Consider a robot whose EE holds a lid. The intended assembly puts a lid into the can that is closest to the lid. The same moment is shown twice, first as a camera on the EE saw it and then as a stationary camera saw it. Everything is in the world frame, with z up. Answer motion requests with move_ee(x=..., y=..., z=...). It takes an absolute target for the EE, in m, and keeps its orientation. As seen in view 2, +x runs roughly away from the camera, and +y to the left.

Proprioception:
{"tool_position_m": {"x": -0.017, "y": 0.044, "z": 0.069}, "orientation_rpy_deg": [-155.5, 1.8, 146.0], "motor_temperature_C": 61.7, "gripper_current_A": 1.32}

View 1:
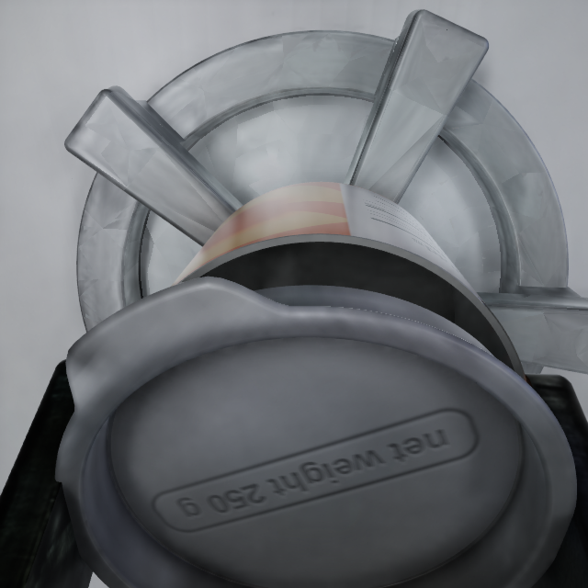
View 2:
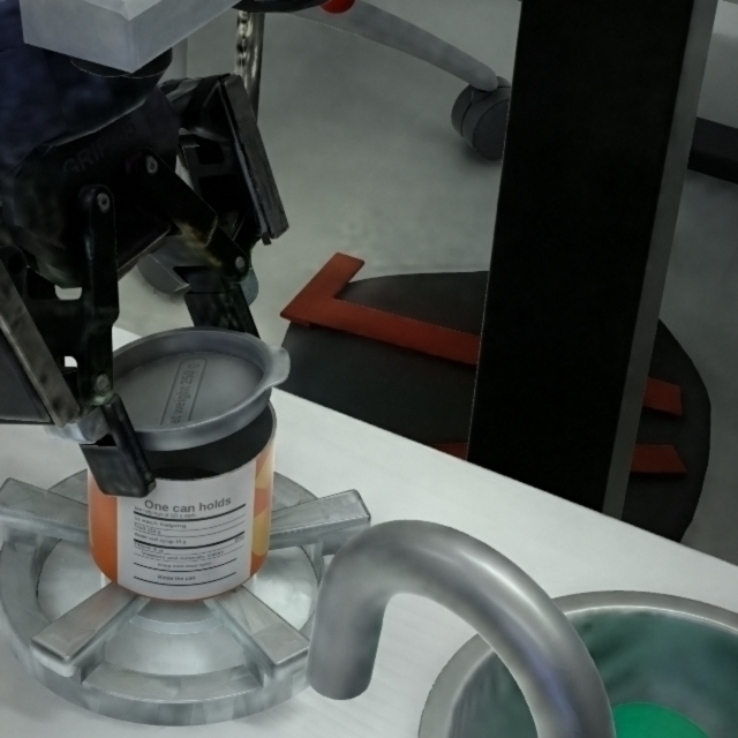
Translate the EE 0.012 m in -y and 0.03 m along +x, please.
move_ee(x=0.013, y=0.032, z=0.069)
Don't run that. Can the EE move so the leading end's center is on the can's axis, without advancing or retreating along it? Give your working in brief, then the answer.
Now at {"x": -0.017, "y": 0.044, "z": 0.069}
Move by {"x": -0.001, "y": 0.000, "z": 0.000}
x: -0.017 - 0.001 = -0.018
y: 0.044 + 0.000 = 0.044
z: 0.069 + 0.000 = 0.069
So: move_ee(x=-0.018, y=0.044, z=0.069)
